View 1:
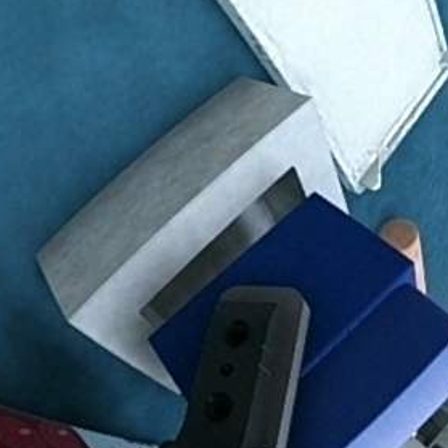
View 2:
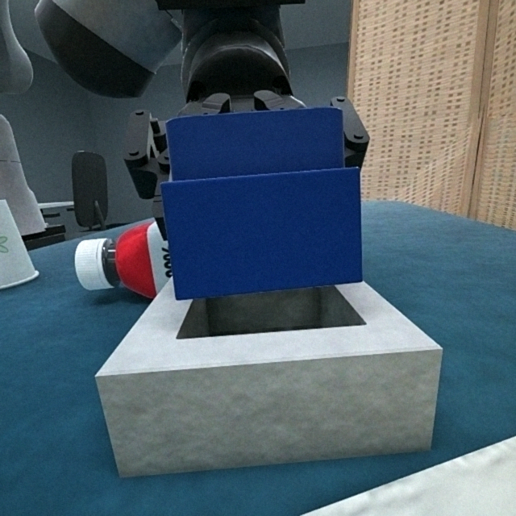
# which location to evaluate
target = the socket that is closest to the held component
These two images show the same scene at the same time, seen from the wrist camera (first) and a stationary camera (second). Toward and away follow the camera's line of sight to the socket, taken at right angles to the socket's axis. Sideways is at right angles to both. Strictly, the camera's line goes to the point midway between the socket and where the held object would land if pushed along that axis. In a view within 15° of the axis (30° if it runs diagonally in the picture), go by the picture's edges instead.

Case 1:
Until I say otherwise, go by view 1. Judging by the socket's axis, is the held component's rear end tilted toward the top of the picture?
No
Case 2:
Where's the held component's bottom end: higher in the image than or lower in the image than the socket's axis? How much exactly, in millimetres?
2.9 mm lower
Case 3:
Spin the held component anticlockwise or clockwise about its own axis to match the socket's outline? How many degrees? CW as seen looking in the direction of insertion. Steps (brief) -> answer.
Across its leading end, its midline runs from (199, 374) to (338, 249)
Matched to the socket, that would run from (198, 373) to (339, 251)
So it's rolled about 2° anticlockwise
So: 2° clockwise
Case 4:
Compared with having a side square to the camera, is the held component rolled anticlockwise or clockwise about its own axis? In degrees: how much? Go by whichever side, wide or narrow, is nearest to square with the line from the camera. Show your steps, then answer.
Across its leading end, its midline runs from (199, 374) to (338, 249)
Square to the camera, that would run from (201, 376) to (337, 247)
So it's rolled about 3° clockwise
So: 3° clockwise
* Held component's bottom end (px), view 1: (270, 312)
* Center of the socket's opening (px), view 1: (256, 290)
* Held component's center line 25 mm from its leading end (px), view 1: (318, 361)
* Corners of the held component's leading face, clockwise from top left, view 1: (145, 338), (314, 189), (354, 291), (238, 398)
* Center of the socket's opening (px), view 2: (265, 295)
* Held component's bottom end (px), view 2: (263, 271)
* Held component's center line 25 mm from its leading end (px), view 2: (258, 214)
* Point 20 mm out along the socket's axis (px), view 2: (263, 251)
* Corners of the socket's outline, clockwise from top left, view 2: (202, 276), (319, 268), (368, 324), (174, 339)
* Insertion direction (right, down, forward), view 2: [0.06, 0.96, 0.26]
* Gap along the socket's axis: 10.1 mm
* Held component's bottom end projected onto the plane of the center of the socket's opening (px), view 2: (264, 292)
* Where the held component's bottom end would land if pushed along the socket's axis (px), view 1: (251, 296)
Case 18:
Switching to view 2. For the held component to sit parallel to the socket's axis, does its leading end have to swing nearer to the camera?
No
